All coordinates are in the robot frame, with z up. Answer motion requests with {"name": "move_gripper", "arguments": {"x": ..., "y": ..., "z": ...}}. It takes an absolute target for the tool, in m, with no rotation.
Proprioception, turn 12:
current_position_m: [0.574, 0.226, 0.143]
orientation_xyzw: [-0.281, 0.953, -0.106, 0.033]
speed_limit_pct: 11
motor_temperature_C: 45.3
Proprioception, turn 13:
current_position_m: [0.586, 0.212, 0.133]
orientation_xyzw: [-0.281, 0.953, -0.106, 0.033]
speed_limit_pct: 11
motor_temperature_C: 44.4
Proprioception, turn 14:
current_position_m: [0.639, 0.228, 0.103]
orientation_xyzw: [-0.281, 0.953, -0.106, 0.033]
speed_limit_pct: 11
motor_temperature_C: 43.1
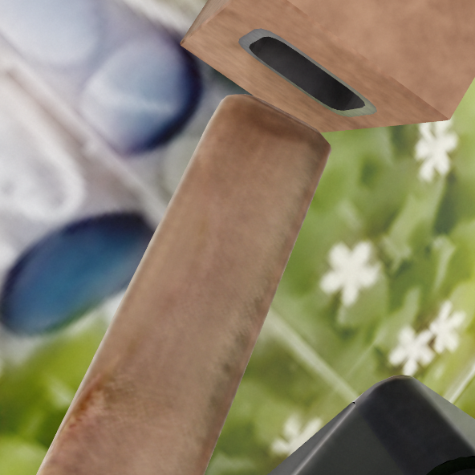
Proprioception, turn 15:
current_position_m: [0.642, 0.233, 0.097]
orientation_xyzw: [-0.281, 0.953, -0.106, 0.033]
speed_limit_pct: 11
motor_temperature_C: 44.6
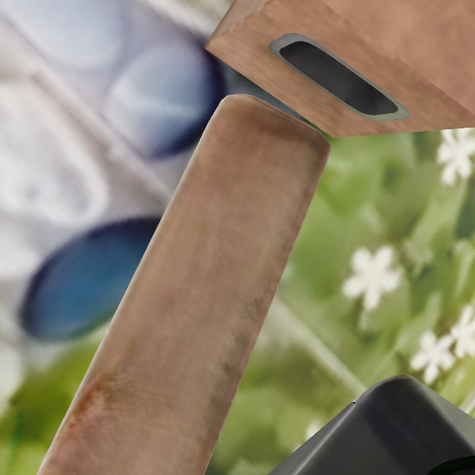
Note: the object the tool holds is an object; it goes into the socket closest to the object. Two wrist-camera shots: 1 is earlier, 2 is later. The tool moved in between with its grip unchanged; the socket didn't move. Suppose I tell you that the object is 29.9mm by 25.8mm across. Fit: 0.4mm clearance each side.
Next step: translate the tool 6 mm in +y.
{"name": "move_gripper", "arguments": {"x": 0.642, "y": 0.239, "z": 0.097}}

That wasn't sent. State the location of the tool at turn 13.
[0.586, 0.212, 0.133]

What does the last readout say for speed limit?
11%
